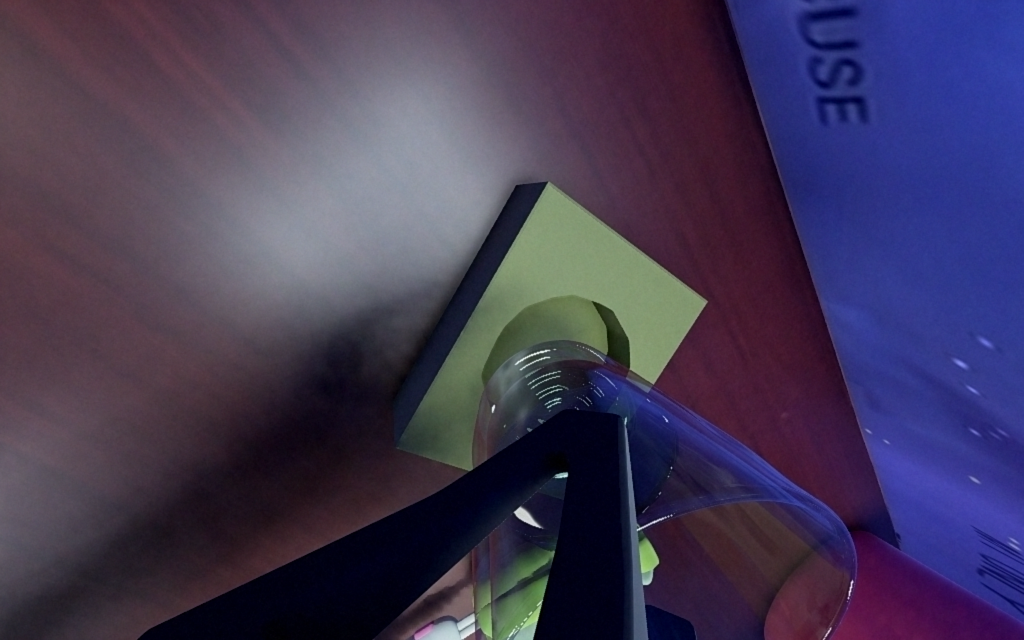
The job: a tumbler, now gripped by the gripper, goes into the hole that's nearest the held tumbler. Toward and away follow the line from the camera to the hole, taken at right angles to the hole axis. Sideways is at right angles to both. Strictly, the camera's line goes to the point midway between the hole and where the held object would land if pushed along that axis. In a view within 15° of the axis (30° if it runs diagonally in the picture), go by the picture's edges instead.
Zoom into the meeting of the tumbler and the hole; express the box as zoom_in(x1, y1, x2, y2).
zoom_in(310, 100, 850, 640)
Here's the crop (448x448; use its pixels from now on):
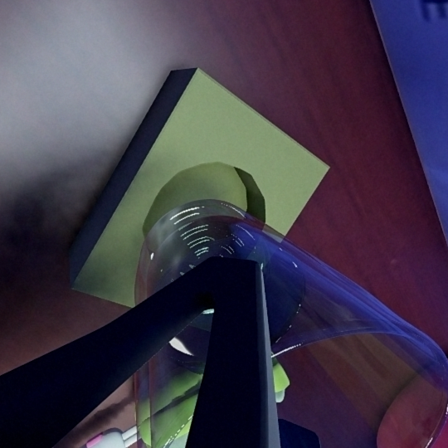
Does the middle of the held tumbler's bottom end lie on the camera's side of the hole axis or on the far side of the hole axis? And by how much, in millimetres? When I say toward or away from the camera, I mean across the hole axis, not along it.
4.9 mm to the far side
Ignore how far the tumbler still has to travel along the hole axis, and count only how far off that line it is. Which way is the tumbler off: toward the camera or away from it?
Away from the camera, 4.9 mm.
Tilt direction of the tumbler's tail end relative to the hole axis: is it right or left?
left
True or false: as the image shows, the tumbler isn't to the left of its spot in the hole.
False
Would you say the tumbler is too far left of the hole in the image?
Yes
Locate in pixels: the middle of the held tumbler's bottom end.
(199, 253)
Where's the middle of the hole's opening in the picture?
(208, 225)
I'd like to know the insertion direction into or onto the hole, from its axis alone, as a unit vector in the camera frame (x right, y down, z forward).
[-0.30, -0.29, 0.91]
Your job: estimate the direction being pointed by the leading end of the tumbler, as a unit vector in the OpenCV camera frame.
[-0.20, -0.34, 0.92]
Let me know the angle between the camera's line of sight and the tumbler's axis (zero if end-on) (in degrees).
37
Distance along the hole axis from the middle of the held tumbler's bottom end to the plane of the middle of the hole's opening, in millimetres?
6.6 mm
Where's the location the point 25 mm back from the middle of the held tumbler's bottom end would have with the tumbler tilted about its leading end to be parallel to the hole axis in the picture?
(222, 282)
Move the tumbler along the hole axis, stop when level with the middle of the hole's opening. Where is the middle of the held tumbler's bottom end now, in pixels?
(194, 247)
